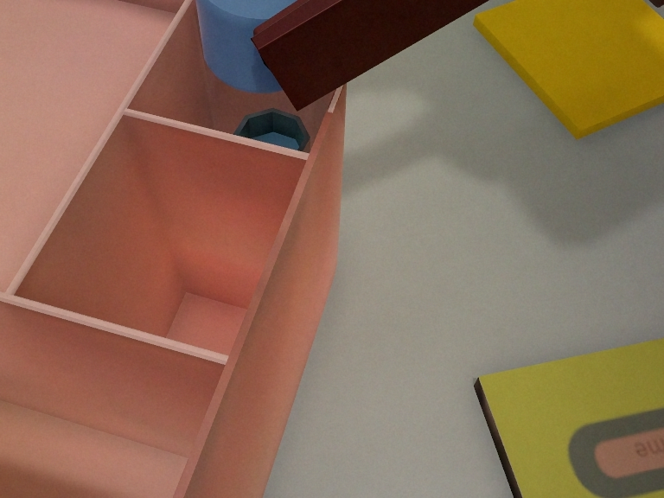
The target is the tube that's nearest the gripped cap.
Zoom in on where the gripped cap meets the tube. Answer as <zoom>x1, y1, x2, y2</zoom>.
<zoom>120, 0, 360, 240</zoom>
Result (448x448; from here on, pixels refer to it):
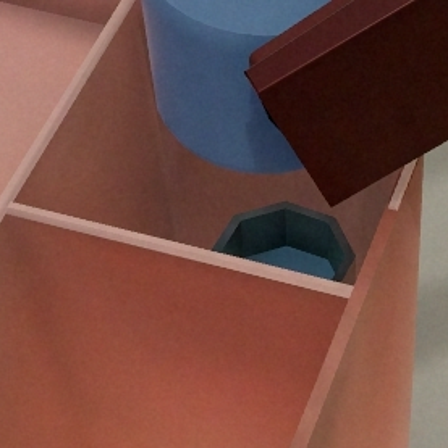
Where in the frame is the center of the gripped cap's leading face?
(261, 107)
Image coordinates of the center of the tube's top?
(282, 254)
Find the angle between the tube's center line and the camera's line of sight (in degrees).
41
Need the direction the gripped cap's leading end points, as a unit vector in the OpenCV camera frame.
[-0.09, 0.56, 0.82]
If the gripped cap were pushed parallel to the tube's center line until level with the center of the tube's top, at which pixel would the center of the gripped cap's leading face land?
(271, 258)
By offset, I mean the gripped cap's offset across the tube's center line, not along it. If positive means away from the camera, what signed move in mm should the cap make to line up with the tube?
+0.8 mm
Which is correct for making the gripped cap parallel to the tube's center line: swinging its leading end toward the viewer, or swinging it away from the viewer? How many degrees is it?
2 degrees away
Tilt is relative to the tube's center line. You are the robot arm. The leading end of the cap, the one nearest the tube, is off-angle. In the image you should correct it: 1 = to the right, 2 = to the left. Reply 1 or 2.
1
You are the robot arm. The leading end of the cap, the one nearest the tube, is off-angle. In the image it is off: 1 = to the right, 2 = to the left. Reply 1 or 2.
2
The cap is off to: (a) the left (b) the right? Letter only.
a
